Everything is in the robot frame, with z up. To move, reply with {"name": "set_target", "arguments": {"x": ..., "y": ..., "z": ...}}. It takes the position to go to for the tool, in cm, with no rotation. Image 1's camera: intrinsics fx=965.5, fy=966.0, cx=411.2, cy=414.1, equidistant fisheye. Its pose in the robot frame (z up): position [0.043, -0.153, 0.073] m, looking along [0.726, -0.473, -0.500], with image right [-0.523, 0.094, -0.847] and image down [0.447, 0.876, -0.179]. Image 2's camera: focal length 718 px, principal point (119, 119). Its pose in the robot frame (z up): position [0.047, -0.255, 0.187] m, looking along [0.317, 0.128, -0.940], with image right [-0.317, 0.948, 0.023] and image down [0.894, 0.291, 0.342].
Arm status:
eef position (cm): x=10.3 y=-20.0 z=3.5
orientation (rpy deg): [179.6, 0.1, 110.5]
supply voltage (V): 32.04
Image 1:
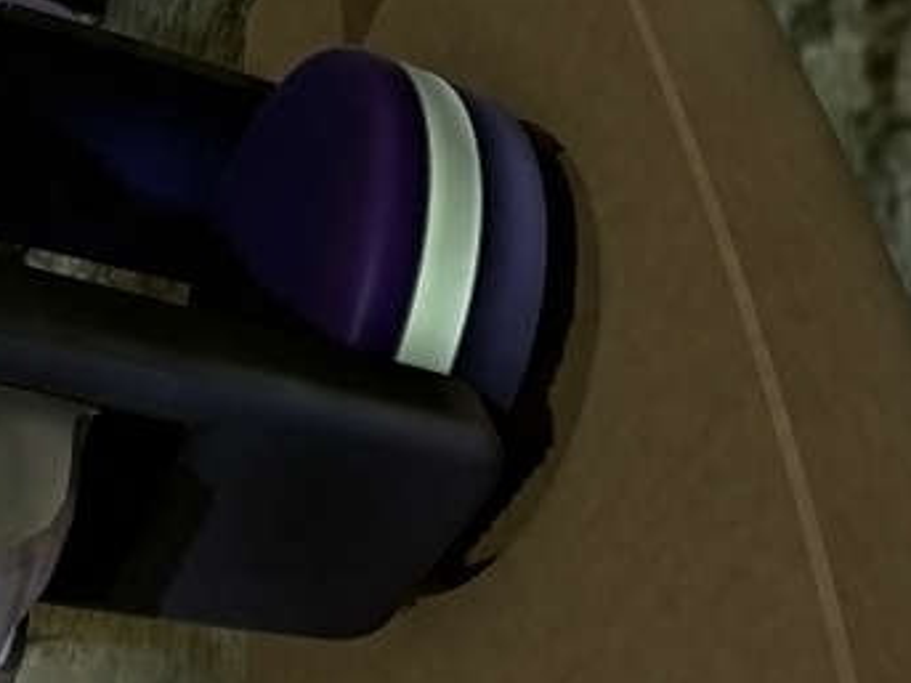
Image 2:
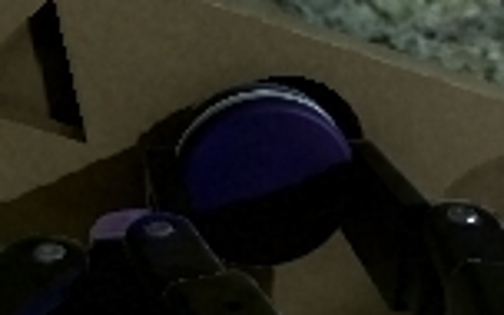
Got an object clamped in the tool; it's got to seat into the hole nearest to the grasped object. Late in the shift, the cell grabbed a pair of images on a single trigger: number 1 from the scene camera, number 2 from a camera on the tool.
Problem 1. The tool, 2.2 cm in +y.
{"name": "set_target", "arguments": {"x": 10.3, "y": -17.8, "z": 3.5}}
